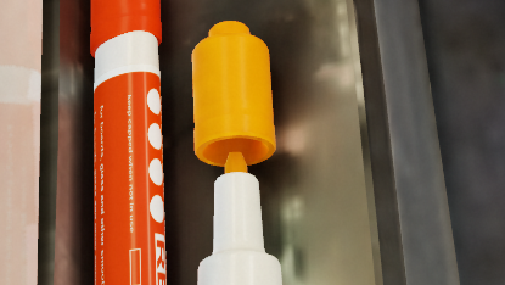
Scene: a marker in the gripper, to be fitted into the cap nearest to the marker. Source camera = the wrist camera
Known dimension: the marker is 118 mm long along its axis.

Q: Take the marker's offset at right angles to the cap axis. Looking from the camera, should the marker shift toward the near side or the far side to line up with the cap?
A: Far side
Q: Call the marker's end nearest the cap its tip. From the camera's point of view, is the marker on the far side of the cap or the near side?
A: The near side
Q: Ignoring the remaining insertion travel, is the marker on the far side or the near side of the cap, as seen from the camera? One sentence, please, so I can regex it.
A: It is on the near side.
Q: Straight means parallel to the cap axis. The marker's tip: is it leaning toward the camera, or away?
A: away
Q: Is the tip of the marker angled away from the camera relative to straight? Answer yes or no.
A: yes
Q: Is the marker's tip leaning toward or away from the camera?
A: It's leaning away from the camera.
